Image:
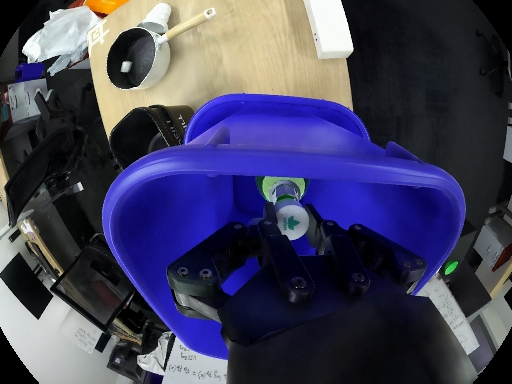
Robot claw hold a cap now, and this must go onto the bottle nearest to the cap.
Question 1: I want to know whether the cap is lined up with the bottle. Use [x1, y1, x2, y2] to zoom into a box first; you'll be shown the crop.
[250, 170, 350, 270]
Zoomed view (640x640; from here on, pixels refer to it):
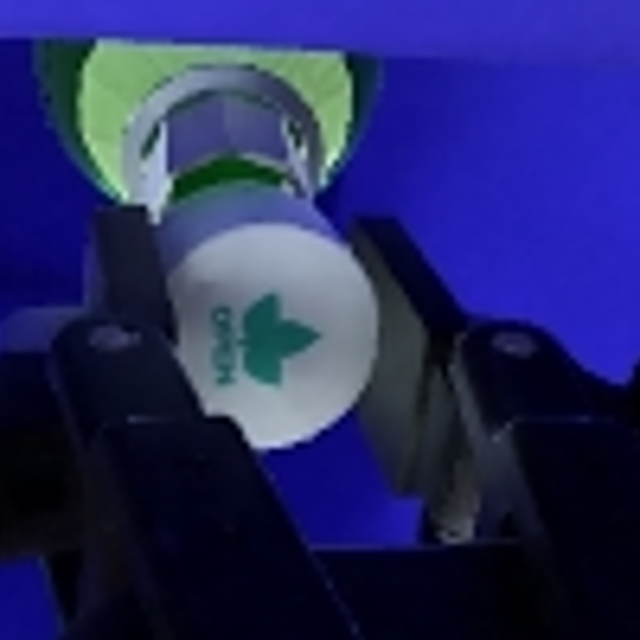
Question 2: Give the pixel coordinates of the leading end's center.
[238, 287]
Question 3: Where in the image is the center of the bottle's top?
[230, 222]
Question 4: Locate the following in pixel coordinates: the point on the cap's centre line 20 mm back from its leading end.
[264, 339]
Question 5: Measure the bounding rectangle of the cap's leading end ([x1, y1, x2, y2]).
[130, 181, 344, 388]
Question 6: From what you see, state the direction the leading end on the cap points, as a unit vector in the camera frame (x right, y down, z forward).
[0.00, -0.20, 0.98]
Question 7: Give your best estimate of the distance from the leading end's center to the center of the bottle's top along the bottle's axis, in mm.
13.6 mm
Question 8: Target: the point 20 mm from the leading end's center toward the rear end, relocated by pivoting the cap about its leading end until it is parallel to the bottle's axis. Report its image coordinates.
[248, 378]
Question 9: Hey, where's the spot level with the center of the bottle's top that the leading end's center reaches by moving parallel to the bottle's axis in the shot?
[232, 235]
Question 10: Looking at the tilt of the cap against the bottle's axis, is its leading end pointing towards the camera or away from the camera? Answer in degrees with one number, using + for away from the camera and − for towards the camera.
15
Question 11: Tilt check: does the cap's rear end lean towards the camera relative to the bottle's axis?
yes
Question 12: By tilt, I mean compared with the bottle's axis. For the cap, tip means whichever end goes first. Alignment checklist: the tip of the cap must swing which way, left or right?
right
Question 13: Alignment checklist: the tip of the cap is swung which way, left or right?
left
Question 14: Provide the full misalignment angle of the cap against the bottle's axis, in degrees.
16°
